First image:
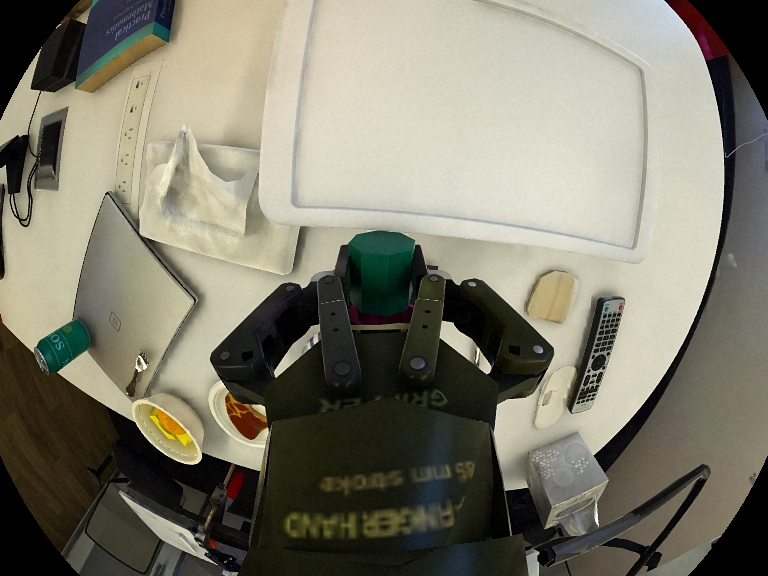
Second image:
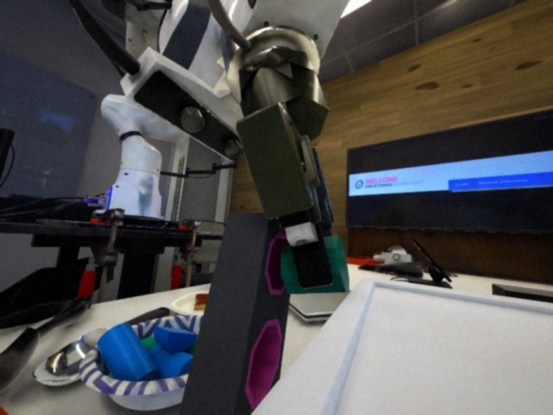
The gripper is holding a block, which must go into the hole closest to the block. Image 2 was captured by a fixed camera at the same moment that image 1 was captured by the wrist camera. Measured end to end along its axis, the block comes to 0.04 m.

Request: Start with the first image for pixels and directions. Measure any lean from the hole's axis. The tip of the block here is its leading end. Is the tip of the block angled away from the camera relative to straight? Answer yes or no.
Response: yes
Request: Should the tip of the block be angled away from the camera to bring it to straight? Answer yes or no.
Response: no
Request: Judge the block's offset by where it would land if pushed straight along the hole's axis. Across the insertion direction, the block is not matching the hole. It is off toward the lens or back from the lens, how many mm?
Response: Back from the lens, 3.9 mm.
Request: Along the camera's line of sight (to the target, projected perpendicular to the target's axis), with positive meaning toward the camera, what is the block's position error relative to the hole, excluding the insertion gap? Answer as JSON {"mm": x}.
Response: {"mm": -3.9}
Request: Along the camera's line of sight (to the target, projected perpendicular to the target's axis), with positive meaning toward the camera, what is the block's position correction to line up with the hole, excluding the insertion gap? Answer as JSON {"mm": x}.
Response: {"mm": 3.9}
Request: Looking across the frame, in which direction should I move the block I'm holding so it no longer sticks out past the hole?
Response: To the right.
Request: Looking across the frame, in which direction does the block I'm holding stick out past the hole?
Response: To the left.
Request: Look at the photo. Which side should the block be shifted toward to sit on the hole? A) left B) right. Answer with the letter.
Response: B
